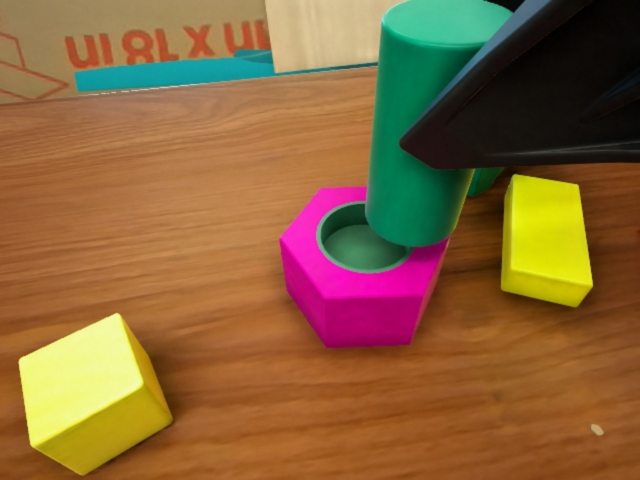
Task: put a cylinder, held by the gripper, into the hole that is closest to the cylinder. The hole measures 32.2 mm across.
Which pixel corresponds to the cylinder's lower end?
(410, 214)
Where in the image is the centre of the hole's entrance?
(365, 234)
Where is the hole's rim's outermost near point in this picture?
(359, 269)
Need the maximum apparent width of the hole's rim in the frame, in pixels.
91 px
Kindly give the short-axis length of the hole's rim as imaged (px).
65 px
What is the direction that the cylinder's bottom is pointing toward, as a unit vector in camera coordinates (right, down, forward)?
[0.03, 0.67, 0.74]
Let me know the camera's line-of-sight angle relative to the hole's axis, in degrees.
44°
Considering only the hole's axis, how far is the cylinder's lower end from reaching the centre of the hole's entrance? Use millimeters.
12.2 mm
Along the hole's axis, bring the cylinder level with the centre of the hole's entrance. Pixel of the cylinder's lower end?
(405, 239)
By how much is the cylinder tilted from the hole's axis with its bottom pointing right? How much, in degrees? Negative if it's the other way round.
0
